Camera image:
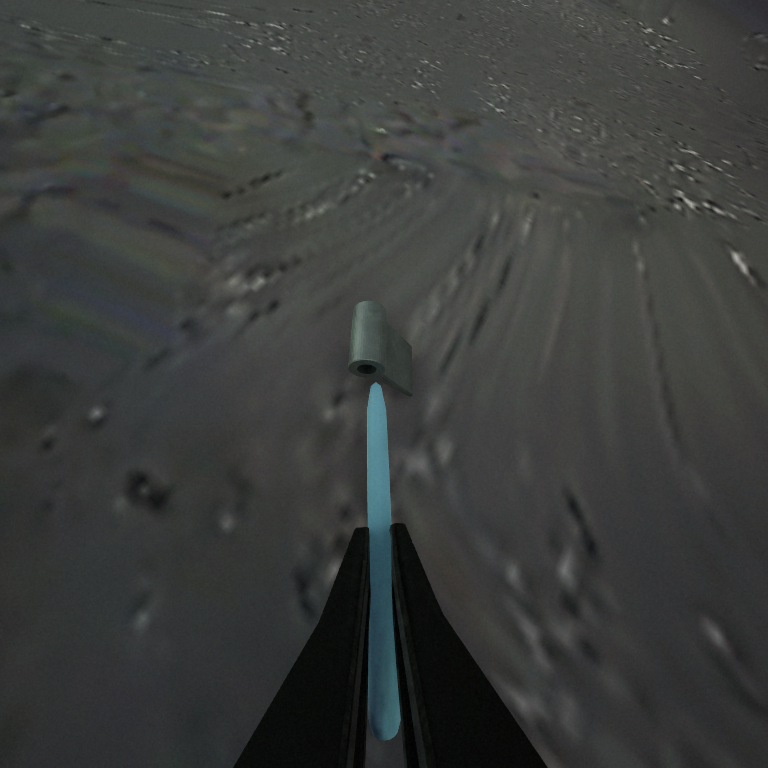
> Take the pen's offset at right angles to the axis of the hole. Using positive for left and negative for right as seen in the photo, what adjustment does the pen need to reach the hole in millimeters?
+4 mm
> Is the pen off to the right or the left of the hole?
It's off to the right.
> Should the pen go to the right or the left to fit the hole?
It should go to the left.
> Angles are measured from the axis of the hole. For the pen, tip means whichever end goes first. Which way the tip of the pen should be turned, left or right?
It should be turned to the right.
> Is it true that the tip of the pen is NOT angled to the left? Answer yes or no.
no
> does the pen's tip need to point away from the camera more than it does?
yes
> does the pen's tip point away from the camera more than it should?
no
